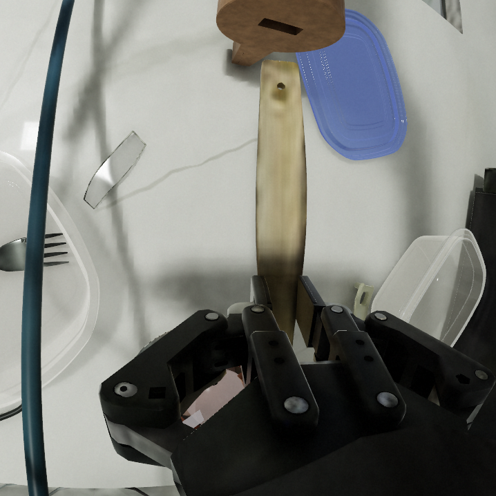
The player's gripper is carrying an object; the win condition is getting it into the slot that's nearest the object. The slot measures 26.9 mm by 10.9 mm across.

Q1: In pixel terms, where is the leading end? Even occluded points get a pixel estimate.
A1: (279, 62)
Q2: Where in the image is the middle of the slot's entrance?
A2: (280, 26)
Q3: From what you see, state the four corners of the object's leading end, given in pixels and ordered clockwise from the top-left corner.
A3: (263, 58), (297, 62), (295, 67), (262, 63)
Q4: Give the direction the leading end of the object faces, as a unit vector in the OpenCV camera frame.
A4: [0.06, -0.99, -0.11]
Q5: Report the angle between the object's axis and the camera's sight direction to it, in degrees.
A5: 54.0
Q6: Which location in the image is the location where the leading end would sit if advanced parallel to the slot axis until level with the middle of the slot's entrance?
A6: (281, 23)
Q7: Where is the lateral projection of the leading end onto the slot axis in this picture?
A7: (278, 66)
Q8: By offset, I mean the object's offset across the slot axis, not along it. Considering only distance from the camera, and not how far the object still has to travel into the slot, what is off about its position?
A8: It is too close to the camera
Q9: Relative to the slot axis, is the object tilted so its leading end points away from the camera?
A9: yes
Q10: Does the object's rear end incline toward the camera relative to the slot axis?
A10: yes
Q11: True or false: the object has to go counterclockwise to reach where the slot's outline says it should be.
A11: False.
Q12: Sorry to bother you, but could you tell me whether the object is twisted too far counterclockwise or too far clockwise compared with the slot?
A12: Counterclockwise
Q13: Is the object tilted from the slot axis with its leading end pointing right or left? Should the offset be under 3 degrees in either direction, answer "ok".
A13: ok
